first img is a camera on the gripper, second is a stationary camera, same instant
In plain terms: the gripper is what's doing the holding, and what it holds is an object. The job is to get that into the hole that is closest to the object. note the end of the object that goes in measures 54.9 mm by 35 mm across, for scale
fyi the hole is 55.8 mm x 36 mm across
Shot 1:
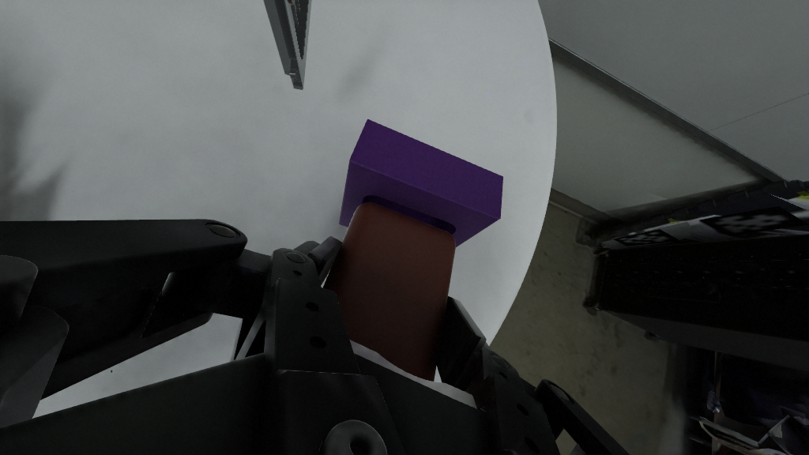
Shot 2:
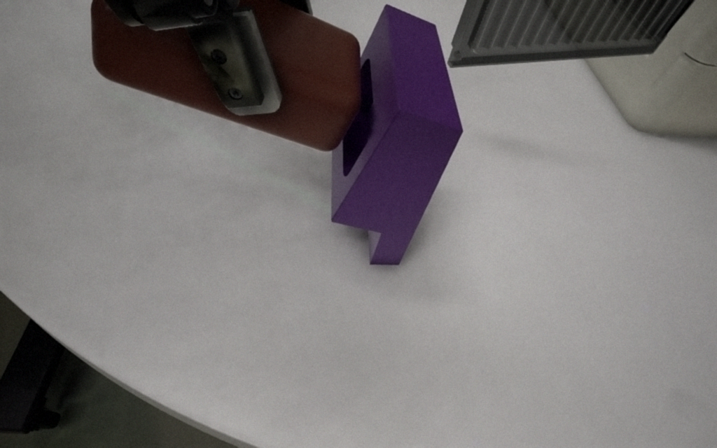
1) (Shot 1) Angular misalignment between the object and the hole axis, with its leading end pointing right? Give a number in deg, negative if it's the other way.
1.2
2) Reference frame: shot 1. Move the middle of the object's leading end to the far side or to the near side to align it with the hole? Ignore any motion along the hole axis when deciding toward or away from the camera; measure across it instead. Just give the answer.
far side
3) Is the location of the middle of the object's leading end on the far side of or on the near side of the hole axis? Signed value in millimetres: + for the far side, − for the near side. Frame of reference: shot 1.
-8
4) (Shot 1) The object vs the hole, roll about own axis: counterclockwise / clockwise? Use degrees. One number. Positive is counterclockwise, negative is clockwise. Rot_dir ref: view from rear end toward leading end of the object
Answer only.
0.1
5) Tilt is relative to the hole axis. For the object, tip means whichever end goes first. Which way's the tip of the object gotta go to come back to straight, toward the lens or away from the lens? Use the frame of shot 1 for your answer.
Toward
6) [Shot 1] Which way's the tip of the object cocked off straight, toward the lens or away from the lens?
Away
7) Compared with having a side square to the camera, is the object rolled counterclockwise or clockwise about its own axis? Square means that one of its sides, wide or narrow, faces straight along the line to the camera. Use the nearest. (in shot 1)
clockwise
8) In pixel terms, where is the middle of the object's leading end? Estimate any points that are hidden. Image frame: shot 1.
(404,226)
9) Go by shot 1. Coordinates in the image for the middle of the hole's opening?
(404,223)
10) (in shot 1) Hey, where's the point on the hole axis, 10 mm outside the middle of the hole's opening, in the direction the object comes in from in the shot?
(401,238)
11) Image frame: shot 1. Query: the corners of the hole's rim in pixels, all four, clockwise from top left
(365,191), (461,227), (435,247), (356,219)
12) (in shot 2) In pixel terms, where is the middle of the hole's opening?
(356,116)
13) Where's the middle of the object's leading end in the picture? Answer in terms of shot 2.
(350,97)
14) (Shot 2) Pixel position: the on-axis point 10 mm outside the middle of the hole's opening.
(336,110)
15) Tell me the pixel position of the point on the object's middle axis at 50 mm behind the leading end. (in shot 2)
(242,55)
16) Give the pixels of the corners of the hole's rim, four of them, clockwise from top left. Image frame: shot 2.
(369,51), (375,128), (343,183), (342,107)
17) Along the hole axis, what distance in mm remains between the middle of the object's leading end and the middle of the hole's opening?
7 mm
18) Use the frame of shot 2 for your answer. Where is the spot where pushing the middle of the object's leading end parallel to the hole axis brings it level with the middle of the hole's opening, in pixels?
(363,101)
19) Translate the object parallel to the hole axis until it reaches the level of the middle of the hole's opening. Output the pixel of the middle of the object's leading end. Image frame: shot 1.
(406,216)
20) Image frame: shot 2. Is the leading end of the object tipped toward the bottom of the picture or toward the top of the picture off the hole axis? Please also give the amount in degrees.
down, 2.6°
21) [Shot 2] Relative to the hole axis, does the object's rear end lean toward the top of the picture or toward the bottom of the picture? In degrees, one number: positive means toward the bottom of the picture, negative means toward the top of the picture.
-2.6
